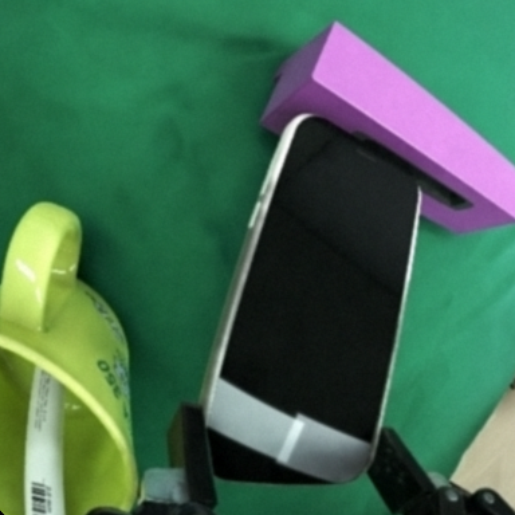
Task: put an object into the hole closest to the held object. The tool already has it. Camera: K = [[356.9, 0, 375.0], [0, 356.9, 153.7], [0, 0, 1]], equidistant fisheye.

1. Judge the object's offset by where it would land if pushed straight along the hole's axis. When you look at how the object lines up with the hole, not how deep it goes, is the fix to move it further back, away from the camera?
Yes

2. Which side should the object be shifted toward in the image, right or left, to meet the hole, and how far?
Right, 28.4 mm

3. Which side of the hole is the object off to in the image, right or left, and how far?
Left, 28.4 mm
